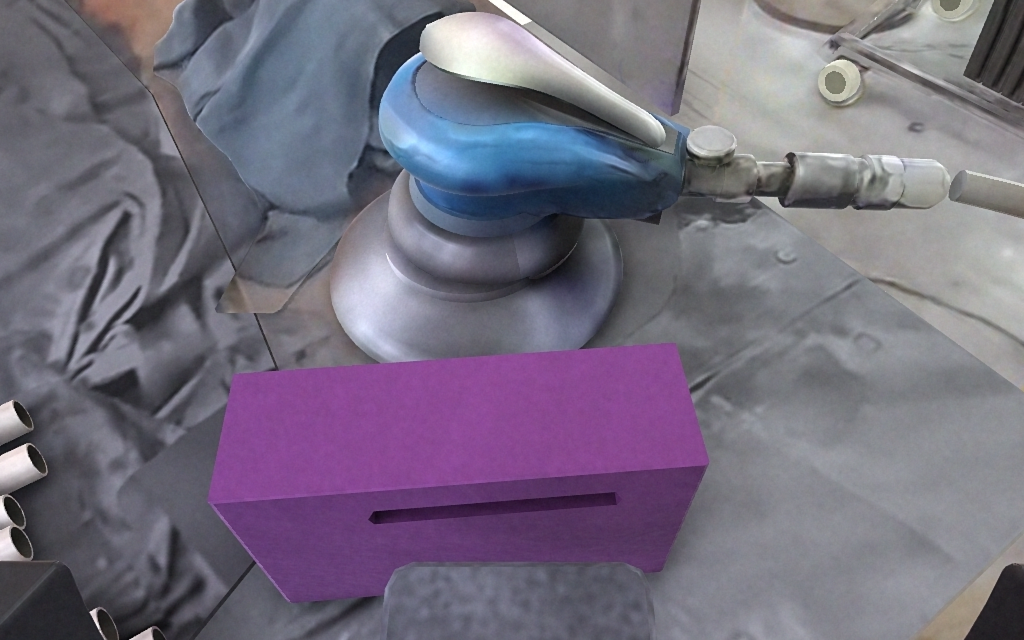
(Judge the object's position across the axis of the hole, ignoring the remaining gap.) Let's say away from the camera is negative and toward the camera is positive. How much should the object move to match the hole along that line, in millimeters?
-1.9 mm

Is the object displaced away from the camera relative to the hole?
No

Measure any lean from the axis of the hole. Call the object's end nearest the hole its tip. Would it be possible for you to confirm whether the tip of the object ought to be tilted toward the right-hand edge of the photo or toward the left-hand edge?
It ought to be tilted toward the left-hand edge.

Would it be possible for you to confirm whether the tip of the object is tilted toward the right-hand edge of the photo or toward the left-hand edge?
It is tilted toward the right-hand edge.

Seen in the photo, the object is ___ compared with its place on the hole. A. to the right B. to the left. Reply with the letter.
A

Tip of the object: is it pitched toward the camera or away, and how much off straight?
Toward, 3.4°
